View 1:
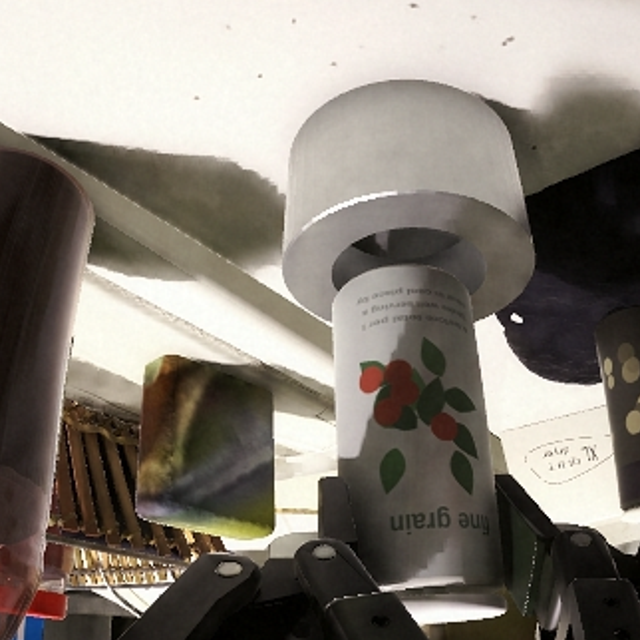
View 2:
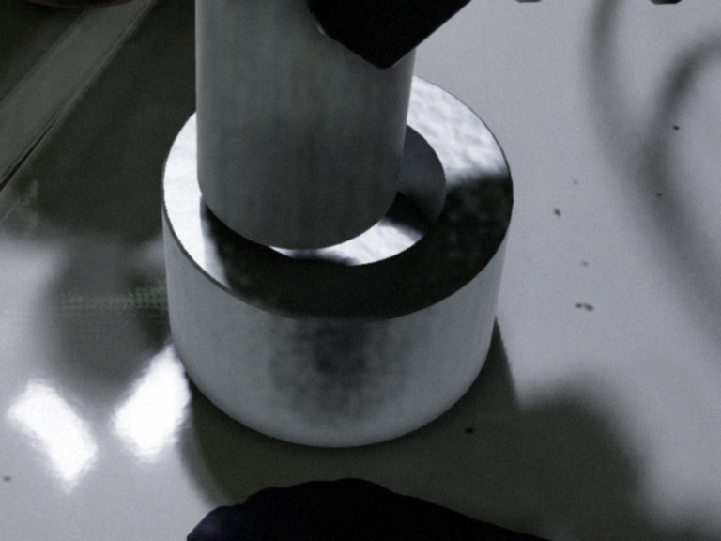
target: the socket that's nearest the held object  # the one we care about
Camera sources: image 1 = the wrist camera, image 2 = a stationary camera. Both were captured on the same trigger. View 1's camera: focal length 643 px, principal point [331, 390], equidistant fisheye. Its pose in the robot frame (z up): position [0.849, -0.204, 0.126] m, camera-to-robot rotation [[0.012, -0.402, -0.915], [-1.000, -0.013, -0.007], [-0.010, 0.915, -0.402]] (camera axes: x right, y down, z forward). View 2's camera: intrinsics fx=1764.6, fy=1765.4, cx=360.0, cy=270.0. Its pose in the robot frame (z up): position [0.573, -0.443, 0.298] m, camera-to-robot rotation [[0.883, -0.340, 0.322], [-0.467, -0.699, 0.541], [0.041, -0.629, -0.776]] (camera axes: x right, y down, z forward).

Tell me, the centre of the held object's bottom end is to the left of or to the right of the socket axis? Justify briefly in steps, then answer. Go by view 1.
Leading end at [401, 300], socket at [409, 275]
Gap along the axis ≈ 3.4 mm
Pushed straight in, it lands at [400, 291]
Its miss has a component of 9.5 px to the left
Scale that way ≈ 3.36 px/mm
Offset = 9.5 / 3.36 = 2.8 mm
=> left
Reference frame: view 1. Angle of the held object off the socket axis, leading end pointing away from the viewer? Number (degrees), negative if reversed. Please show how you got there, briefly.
If it were straight, the held object would be seen about 58° from end-on
It's seen about 58° from end-on
Its rear end leans 58 - 58 = 0°
=> 0
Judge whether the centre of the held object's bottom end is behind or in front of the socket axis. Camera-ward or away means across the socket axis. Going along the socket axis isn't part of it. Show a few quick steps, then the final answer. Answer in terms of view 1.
View 1: leading end at [401, 300], socket at [409, 275]
View 2: leading end at [298, 178], socket at [337, 181]
Let g be the gap along the axis, d the offset away from view 1's camera, and s the offset to the right in view 1
s ≈ -2.8 mm
In view 1 it looks 7.3 mm out along the axis: 0.83 g + 0.56 d + 0.01 s = 7.3
In view 2 it looks 0.3 mm out along the axis: 0.67 g - 0.45 d - 0.59 s = 0.3
Solving: g = 3.4 mm, d = 8.1 mm
=> behind
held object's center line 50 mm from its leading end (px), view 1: [411, 460]
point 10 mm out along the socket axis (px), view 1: [411, 305]
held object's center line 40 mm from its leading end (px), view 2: [305, 39]
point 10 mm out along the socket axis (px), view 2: [339, 149]
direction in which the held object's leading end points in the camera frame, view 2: [-0.06, 0.62, 0.78]
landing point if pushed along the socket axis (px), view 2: [298, 189]
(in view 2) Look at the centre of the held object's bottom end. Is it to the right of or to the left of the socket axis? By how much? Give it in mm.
left, 8.2 mm
